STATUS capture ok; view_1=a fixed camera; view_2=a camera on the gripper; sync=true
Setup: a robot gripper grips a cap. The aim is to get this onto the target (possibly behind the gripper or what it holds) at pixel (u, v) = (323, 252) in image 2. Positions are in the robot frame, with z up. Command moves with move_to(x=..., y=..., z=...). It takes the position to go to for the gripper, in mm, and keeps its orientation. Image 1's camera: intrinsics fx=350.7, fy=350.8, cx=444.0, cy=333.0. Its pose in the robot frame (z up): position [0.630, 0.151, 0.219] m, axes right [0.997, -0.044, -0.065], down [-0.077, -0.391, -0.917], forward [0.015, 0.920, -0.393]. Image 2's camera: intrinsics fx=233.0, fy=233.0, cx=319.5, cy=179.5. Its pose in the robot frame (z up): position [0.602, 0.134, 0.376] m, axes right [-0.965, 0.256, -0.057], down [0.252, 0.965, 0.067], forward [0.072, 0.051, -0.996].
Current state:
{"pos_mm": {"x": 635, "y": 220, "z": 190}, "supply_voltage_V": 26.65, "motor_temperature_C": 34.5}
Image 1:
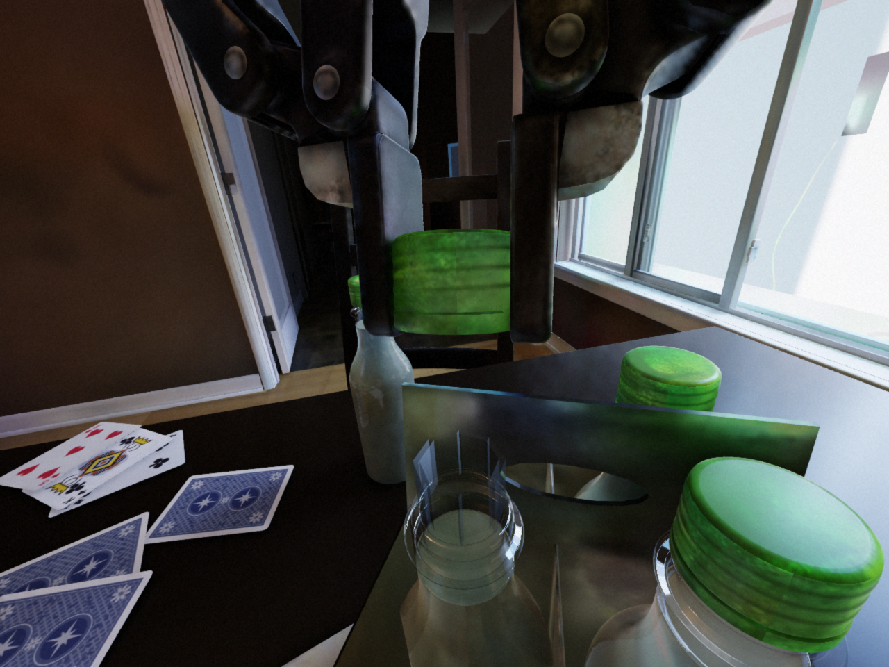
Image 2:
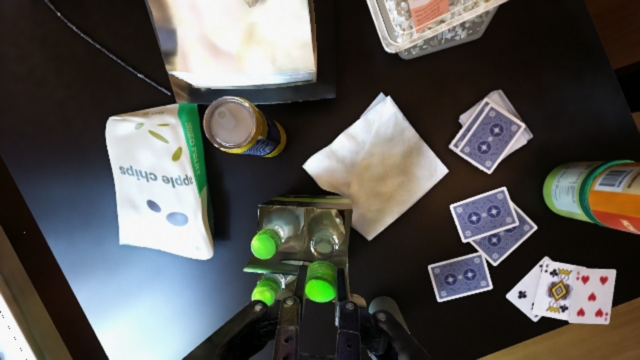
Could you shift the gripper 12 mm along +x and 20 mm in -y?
move_to(x=647, y=200, z=190)
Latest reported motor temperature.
34.5 C
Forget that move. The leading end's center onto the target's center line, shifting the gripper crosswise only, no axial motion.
move_to(x=633, y=214, z=190)
